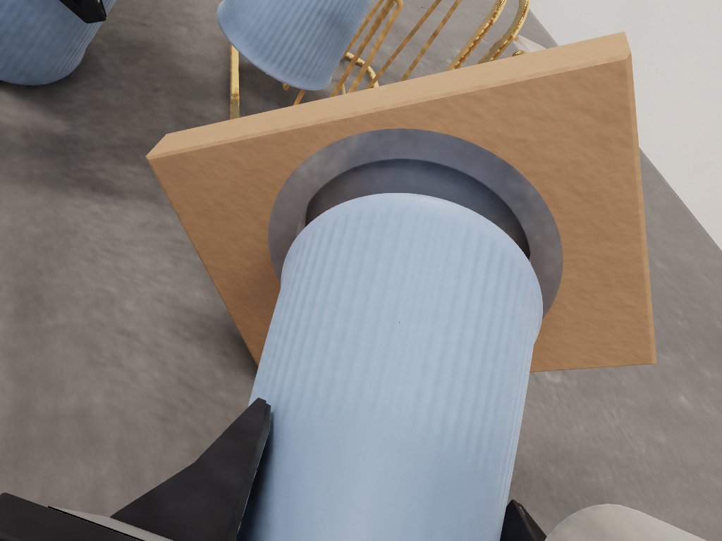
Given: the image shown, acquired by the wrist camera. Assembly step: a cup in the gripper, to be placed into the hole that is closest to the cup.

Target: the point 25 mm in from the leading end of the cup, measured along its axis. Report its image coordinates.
(395, 358)

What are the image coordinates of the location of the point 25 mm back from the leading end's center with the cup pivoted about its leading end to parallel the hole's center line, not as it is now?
(395, 359)

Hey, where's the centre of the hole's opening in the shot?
(409, 263)

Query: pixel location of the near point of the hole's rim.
(432, 162)

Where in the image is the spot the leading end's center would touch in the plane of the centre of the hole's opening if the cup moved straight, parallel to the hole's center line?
(421, 246)

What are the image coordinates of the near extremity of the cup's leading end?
(434, 195)

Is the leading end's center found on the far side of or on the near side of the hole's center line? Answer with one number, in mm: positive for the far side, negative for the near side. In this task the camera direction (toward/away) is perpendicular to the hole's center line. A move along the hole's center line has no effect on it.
-9.0

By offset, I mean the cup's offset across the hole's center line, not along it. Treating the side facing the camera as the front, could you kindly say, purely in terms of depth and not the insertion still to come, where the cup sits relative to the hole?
In front of it

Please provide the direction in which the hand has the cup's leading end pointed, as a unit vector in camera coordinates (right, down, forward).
[0.20, -0.60, 0.78]

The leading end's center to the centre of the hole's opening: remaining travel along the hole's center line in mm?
32.7 mm

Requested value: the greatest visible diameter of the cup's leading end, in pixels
262

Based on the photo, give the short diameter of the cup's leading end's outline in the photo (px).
200

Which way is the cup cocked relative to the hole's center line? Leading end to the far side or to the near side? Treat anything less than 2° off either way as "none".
none
